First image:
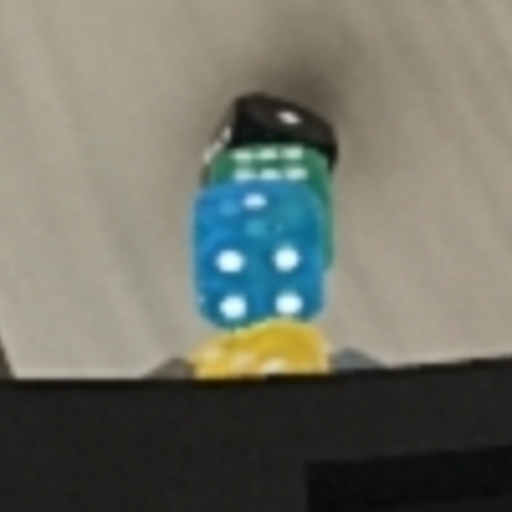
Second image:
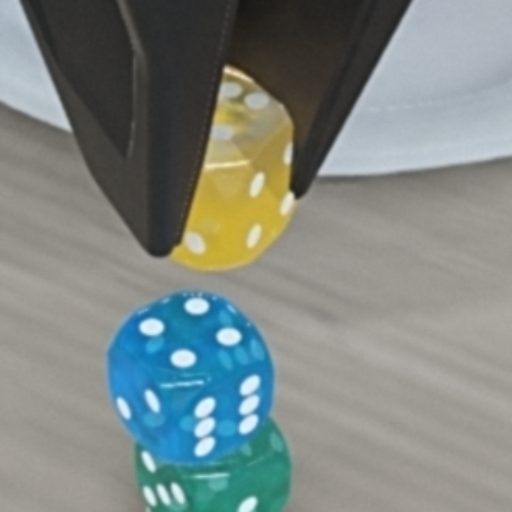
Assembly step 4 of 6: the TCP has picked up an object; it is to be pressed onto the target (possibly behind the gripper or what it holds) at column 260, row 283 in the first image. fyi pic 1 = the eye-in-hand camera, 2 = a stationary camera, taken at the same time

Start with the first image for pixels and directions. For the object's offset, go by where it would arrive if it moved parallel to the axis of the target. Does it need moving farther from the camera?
No.

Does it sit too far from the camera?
Yes.

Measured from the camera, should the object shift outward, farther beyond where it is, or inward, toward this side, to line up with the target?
Inward
